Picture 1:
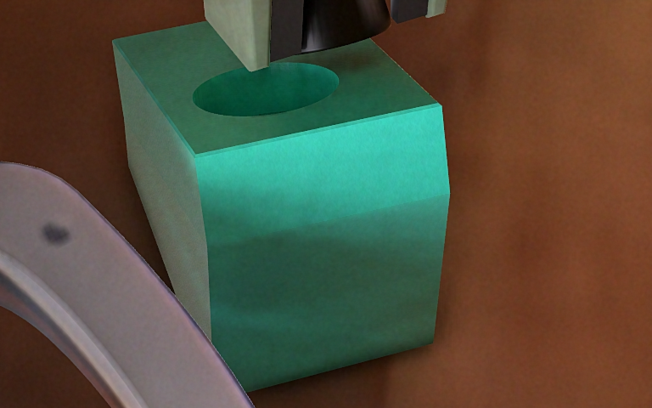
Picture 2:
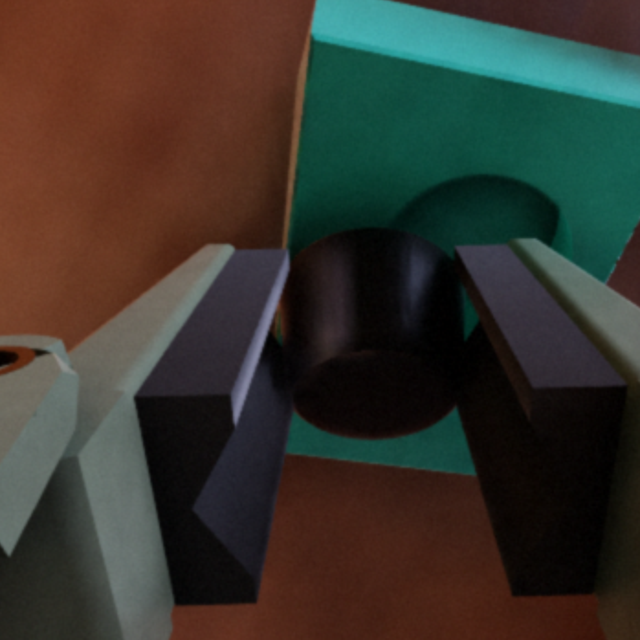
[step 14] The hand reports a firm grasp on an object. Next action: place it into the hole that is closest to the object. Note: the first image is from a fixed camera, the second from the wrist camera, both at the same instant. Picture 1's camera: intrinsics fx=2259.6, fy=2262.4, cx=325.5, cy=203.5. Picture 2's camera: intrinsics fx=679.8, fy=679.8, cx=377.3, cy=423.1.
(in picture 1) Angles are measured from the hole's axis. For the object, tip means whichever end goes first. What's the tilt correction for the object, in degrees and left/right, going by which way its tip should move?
6° left
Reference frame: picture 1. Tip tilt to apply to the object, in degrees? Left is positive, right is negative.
+6°
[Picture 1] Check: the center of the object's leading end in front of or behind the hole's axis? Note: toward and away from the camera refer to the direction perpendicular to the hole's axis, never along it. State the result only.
Behind
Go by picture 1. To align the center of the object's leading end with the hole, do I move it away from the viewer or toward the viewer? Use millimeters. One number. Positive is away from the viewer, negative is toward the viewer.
-7.3
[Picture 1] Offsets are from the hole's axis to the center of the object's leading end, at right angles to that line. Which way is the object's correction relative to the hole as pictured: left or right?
Left
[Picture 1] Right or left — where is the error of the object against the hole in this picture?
Right
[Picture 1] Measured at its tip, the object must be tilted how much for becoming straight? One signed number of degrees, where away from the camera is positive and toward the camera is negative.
+10°
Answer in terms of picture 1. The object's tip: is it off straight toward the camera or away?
Toward, by 10°.
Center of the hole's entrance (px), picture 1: [265, 88]
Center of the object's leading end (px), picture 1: [328, 38]
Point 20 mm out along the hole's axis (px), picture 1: [254, 1]
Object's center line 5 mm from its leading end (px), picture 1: [323, 16]
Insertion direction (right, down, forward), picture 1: [0.11, 0.91, 0.40]
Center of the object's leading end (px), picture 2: [372, 295]
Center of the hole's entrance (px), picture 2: [472, 266]
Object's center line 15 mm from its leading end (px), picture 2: [374, 373]
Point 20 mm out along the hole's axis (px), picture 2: [487, 347]
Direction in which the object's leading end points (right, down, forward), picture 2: [-0.03, -0.85, 0.52]
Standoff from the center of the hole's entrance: 7.1 mm
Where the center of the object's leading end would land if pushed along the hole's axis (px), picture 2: [371, 269]
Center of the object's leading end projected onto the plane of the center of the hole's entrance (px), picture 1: [331, 69]
